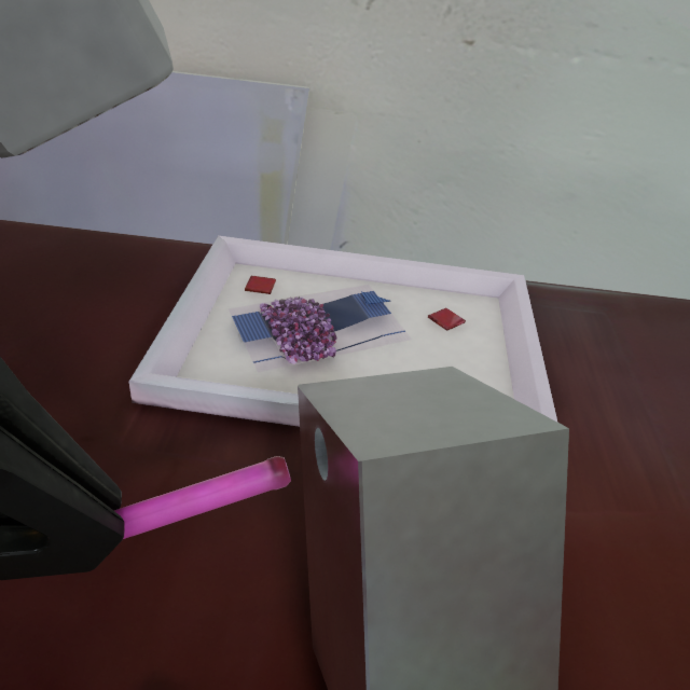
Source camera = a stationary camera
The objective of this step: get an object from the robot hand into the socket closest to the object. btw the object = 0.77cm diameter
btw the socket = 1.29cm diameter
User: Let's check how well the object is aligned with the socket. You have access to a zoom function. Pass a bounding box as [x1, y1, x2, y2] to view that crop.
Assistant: [150, 320, 390, 560]
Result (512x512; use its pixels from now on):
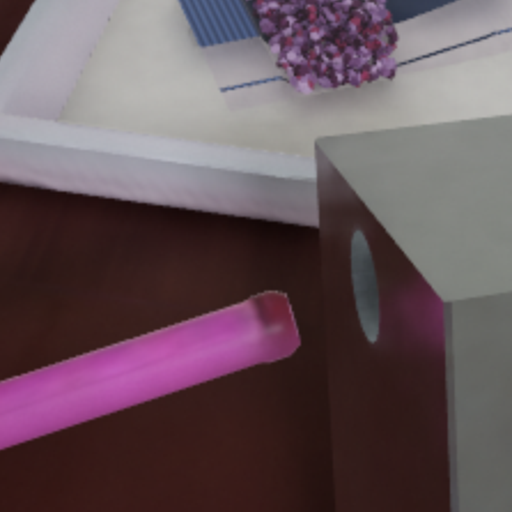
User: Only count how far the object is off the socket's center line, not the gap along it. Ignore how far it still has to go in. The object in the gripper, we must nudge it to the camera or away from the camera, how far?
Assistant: To the camera, 3.3 mm.
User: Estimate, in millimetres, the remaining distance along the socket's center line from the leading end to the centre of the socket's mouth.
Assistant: 8.2 mm
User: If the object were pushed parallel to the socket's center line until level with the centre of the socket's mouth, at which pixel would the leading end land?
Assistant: (361, 308)
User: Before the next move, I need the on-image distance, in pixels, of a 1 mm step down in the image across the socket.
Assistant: 8.8
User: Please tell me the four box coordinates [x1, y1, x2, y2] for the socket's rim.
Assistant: [351, 229, 379, 342]
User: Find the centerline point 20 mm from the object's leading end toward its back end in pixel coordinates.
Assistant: (126, 373)
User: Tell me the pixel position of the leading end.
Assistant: (293, 318)
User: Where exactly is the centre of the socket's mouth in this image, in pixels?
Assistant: (364, 285)
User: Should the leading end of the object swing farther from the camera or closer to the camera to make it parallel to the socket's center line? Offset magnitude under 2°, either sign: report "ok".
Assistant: farther
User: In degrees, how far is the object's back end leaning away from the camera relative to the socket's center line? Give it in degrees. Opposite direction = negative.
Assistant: 11
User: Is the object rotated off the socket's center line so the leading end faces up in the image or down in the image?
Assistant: up
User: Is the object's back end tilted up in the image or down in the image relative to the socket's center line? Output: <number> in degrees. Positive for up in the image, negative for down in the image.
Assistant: -9
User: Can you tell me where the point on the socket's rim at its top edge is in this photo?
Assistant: (356, 229)
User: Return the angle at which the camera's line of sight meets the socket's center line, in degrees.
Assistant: 78
